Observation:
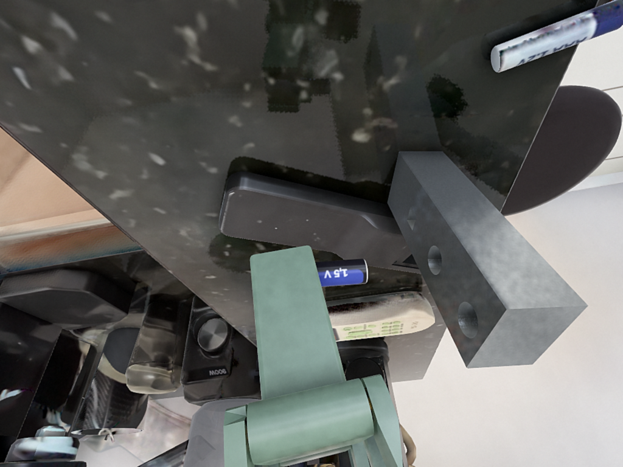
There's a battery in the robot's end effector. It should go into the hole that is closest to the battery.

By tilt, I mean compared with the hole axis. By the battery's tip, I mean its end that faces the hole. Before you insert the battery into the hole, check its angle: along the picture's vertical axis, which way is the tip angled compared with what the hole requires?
Up

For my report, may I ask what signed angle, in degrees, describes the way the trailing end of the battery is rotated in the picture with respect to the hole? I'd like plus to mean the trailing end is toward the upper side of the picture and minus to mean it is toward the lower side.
-2°

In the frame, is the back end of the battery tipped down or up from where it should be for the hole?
down

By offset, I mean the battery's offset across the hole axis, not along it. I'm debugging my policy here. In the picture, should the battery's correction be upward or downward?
Upward

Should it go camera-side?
No.

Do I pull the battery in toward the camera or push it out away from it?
Push it out away from the camera, 1.6 mm.

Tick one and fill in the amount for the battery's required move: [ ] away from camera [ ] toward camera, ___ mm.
Away from camera, 1.6 mm
